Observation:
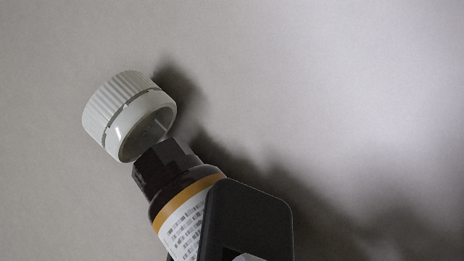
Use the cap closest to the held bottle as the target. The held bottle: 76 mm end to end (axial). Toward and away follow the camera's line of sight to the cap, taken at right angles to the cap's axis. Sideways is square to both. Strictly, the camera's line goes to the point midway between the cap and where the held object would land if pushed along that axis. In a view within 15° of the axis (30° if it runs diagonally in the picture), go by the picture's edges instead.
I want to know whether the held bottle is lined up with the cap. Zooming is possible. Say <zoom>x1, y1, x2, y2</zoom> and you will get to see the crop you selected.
<zoom>70, 40, 280, 250</zoom>
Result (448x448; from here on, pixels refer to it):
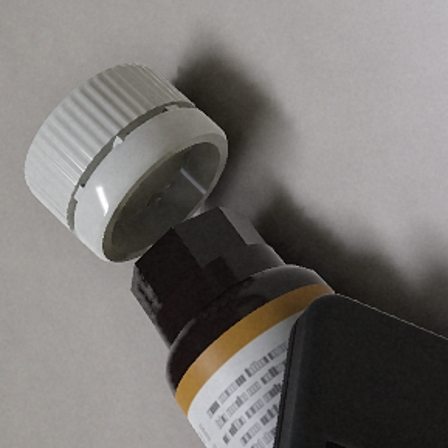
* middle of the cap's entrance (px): (167, 198)
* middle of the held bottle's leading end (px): (187, 250)
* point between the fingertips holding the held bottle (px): (338, 396)
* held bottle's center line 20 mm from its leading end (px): (272, 367)
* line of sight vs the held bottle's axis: 66°
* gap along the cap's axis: 4.4 mm
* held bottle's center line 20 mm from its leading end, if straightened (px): (294, 351)
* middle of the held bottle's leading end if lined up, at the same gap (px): (191, 220)
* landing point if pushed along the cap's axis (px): (164, 229)
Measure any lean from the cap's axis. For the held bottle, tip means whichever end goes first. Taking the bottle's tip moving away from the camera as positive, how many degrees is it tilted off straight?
5°
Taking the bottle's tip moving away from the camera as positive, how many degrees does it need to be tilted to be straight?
-5°
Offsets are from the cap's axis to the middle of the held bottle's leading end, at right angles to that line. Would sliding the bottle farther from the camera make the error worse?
Yes
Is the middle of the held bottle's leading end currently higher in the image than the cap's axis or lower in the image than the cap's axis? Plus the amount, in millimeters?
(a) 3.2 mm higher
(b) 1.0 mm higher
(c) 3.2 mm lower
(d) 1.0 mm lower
c
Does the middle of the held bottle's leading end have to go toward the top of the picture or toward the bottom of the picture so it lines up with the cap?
up
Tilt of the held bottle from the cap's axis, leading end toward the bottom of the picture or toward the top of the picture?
up
